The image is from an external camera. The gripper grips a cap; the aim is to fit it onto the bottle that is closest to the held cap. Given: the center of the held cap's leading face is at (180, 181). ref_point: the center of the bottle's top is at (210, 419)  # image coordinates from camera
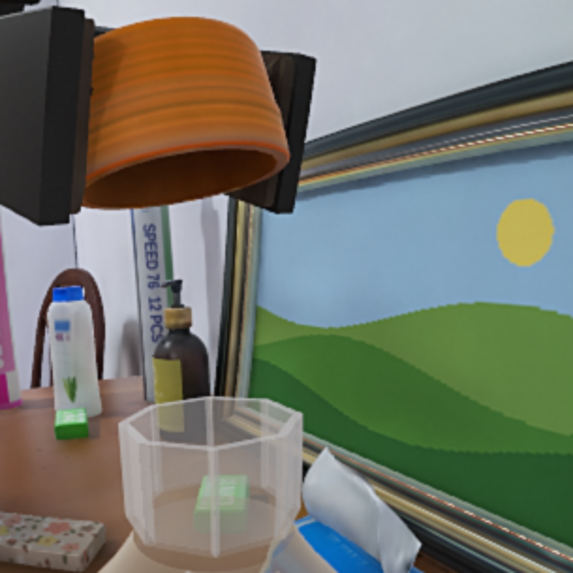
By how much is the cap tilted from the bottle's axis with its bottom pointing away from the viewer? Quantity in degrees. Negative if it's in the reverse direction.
-5.1

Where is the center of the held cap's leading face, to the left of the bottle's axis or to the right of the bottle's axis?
left

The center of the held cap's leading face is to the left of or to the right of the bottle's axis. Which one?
left

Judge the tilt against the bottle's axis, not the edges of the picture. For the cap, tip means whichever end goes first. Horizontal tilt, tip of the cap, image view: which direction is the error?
Right

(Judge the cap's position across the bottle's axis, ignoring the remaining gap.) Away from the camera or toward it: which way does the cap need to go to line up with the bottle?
toward

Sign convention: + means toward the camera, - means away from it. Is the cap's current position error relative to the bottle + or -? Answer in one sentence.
The error is -.
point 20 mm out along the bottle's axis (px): (203, 278)
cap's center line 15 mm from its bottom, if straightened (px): (170, 81)
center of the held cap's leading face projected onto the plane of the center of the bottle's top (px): (195, 416)
